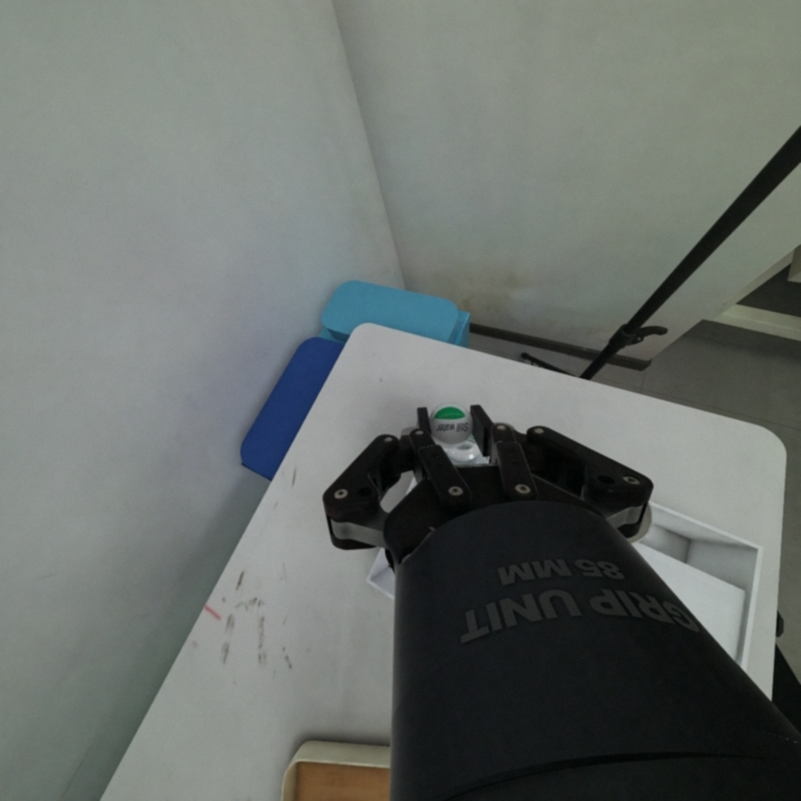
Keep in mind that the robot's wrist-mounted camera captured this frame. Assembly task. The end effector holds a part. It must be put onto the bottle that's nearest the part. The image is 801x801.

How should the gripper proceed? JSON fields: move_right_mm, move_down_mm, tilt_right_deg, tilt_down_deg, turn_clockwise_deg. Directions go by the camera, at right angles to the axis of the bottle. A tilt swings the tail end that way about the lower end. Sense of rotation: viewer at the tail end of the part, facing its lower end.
{"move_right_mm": 10.3, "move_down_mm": 5.8, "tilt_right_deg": -9, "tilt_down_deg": -1, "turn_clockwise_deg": 0}
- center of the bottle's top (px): [462, 435]
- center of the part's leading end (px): [448, 427]
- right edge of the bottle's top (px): [480, 435]
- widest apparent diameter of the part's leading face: 44 px
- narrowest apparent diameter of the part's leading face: 41 px
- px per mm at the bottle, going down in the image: 1.3
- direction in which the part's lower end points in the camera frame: [0.05, 0.33, 0.94]
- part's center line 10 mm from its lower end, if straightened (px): [447, 424]
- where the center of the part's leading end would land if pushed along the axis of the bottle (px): [448, 429]
